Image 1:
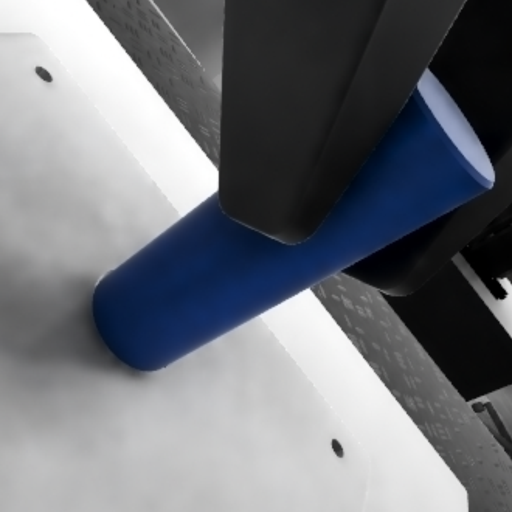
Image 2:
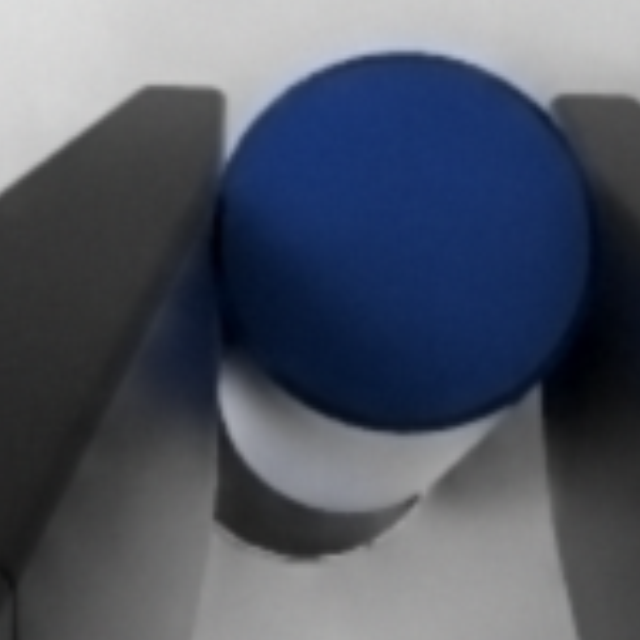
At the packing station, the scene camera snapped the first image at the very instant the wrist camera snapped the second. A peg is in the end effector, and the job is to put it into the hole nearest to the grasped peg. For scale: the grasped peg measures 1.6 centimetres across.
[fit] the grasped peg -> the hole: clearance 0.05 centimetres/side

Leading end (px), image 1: (134, 321)
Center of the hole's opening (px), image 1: (138, 317)
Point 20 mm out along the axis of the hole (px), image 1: (234, 250)
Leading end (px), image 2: (349, 384)
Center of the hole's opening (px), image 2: (306, 423)
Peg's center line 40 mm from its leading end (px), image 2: (391, 275)
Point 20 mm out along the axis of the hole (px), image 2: (300, 411)
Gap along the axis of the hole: 1.6 mm
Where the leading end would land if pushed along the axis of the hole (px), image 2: (349, 385)
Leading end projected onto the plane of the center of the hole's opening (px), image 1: (127, 326)
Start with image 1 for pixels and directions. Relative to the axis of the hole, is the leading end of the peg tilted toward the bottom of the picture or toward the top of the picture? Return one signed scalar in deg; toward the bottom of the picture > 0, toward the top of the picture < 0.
-2
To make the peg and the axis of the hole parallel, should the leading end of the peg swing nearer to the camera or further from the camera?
Nearer
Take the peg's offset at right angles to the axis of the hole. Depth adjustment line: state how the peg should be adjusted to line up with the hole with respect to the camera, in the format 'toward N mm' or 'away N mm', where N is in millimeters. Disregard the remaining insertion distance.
away 3.6 mm
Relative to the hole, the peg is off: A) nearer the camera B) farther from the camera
A
